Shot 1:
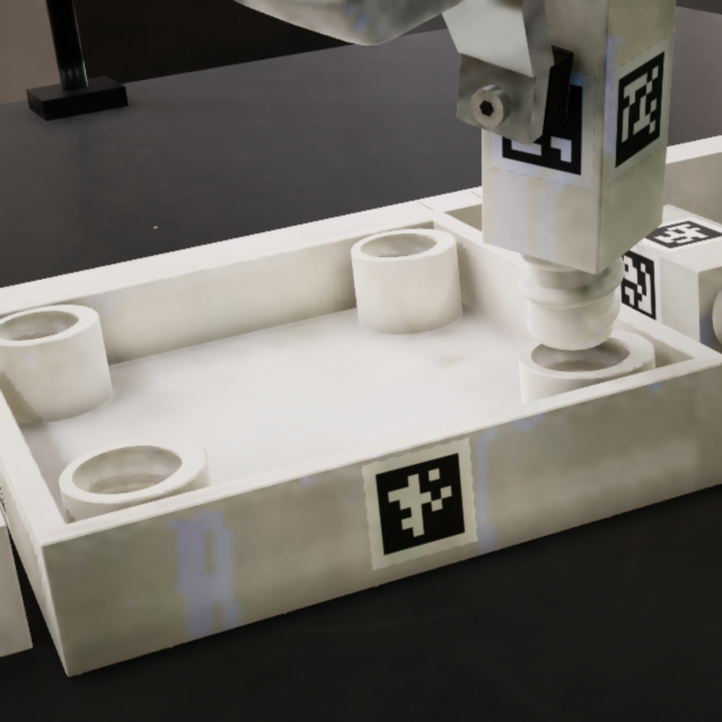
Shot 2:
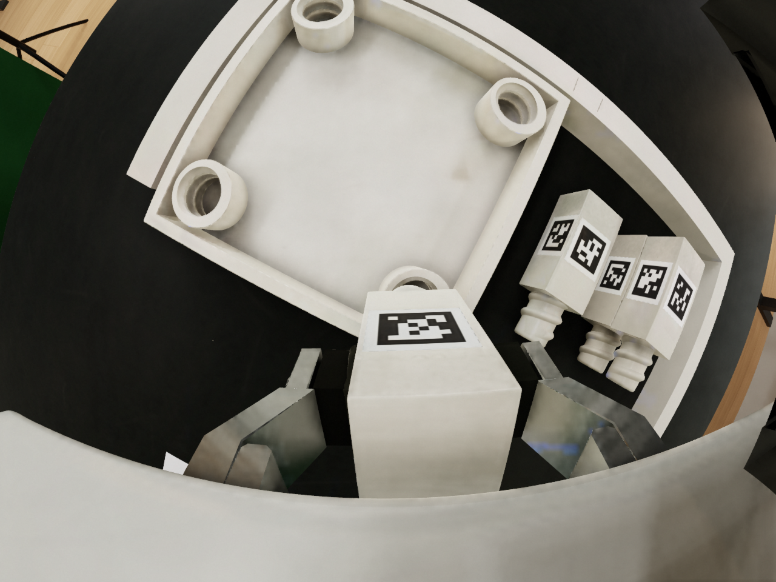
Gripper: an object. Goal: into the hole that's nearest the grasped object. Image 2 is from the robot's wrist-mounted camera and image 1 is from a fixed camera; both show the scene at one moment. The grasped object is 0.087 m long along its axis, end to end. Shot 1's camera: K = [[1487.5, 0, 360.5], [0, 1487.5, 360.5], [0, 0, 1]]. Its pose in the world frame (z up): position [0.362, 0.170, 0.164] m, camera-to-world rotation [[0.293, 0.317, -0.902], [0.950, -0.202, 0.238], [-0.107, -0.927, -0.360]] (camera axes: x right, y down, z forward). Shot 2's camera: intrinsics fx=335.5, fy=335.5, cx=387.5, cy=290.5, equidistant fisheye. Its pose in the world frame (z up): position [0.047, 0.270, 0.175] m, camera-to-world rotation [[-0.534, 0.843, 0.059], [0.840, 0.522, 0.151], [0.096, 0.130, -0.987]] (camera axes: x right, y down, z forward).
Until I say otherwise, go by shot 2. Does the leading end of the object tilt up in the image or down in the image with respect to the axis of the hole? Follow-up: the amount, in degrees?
Up, 9°
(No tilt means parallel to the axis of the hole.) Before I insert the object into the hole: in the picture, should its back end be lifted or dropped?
Lifted
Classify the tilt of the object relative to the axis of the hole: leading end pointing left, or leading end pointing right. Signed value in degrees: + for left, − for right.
-5
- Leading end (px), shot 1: (570, 330)
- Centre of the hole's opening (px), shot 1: (580, 352)
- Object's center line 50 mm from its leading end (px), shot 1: (575, 133)
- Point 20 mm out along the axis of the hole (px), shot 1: (576, 273)
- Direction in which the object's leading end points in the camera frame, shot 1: [0.05, 0.85, 0.52]
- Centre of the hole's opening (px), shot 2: (415, 303)
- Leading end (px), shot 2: (408, 307)
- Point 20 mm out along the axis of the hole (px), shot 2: (425, 311)
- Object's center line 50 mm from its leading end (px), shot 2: (418, 365)
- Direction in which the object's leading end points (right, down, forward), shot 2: [0.00, -0.28, 0.96]
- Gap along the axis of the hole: 7.1 mm
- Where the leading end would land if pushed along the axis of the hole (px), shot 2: (405, 304)
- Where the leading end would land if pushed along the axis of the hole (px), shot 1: (571, 358)
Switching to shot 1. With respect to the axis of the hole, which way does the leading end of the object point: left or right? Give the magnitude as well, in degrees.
Left, 4°
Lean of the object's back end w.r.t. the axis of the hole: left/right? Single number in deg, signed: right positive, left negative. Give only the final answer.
4
